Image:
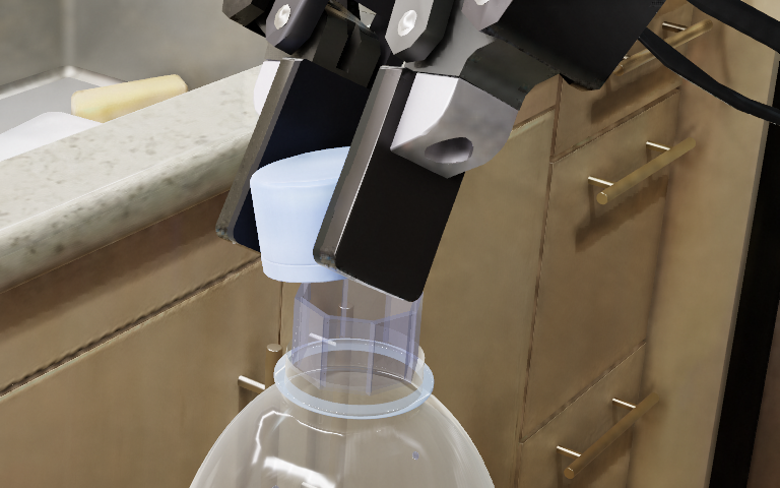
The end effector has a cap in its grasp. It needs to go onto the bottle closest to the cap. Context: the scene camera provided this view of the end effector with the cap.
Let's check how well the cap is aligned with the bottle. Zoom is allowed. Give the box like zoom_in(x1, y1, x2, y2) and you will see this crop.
zoom_in(220, 120, 470, 370)
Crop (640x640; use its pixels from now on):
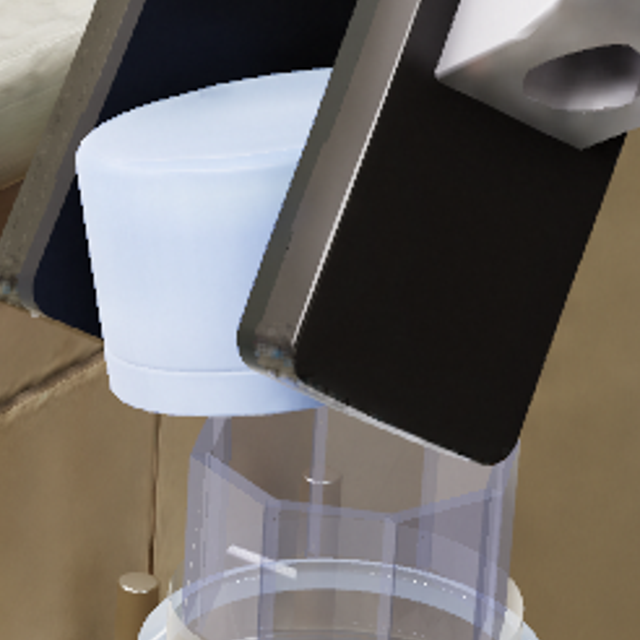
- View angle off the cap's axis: 75 degrees
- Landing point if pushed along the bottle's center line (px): (308, 415)
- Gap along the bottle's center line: 4.9 mm
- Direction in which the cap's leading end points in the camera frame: [0.15, 0.96, 0.25]
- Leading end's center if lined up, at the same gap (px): (360, 386)
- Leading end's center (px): (312, 354)
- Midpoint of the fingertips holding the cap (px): (233, 382)

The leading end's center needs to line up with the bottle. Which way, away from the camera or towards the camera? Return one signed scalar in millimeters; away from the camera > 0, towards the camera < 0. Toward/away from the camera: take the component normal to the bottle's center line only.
-5.0
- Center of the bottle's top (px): (356, 447)
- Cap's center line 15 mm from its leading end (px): (280, 158)

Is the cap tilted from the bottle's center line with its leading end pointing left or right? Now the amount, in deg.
Right, 12 degrees

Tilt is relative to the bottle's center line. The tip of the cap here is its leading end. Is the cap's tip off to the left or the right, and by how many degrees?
The right, 12°
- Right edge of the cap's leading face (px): (514, 325)

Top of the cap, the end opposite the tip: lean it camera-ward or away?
Camera-ward
